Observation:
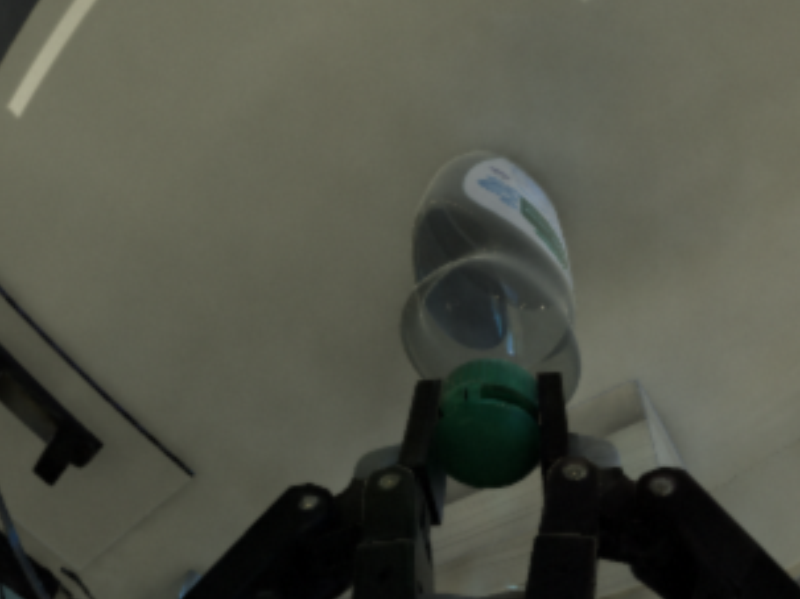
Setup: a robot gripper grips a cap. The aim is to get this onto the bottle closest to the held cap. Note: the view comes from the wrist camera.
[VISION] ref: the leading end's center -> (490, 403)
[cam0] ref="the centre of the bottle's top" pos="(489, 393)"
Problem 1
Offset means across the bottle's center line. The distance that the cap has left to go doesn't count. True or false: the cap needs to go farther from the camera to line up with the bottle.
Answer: True
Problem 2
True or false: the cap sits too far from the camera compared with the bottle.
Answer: False
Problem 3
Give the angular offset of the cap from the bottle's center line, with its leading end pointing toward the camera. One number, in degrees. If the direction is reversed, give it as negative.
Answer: +0.8
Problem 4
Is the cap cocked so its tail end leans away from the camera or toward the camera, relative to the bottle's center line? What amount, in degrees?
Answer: Away, 0.8°
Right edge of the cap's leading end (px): (543, 406)
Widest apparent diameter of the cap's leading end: 106 px
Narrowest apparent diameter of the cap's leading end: 87 px
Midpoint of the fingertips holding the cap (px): (491, 403)
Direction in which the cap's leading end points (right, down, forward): [0.06, -0.55, 0.83]
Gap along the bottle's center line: 13.7 mm
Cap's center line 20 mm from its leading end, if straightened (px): (487, 446)
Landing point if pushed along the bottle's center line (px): (491, 377)
